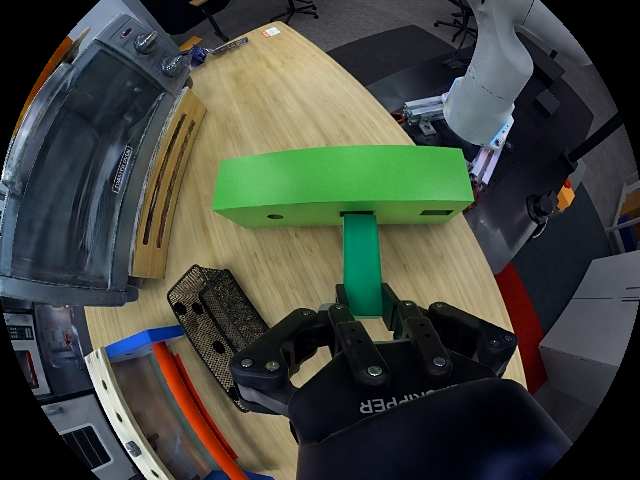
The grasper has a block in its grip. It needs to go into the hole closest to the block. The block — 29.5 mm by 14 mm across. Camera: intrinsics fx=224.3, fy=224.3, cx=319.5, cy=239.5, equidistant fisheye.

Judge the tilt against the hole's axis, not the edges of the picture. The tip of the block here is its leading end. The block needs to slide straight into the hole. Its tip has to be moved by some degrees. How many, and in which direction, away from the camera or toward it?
20.3 degrees, toward the camera.
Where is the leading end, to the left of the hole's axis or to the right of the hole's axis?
right
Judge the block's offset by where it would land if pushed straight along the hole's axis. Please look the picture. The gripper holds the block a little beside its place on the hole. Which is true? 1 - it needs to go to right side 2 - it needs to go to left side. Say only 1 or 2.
2
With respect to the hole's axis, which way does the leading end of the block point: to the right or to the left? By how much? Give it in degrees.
0.8° left
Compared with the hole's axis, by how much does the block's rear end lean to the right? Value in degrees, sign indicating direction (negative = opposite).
0.8
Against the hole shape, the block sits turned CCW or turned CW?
CW
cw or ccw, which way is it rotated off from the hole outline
cw
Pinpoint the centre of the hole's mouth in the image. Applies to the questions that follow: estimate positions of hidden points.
(356, 213)
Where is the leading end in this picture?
(359, 218)
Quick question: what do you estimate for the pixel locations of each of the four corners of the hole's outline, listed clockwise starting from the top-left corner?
(339, 211), (373, 210), (372, 215), (340, 216)
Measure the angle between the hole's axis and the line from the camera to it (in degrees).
72.1
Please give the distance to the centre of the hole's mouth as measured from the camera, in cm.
20.9 cm
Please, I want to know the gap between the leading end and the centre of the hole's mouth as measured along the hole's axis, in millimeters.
4.4
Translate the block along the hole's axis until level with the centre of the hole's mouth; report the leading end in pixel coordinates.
(359, 213)
